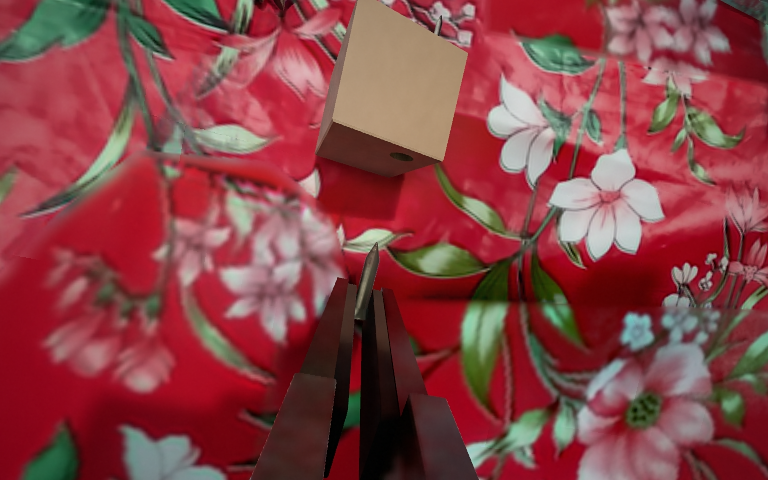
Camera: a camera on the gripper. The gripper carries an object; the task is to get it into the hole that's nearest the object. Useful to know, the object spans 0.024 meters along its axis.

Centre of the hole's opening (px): (401, 157)
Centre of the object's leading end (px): (376, 242)
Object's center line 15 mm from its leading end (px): (365, 287)
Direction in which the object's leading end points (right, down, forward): [0.25, -0.97, -0.05]
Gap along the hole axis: 27.6 mm
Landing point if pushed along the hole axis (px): (396, 156)
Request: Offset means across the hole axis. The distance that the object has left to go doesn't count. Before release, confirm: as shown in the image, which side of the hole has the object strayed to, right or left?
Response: Left
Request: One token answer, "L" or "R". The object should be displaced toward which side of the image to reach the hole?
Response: R
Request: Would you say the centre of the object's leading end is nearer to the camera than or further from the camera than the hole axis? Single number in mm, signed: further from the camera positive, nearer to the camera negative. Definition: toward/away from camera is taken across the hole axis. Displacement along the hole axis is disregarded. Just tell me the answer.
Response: 0.4
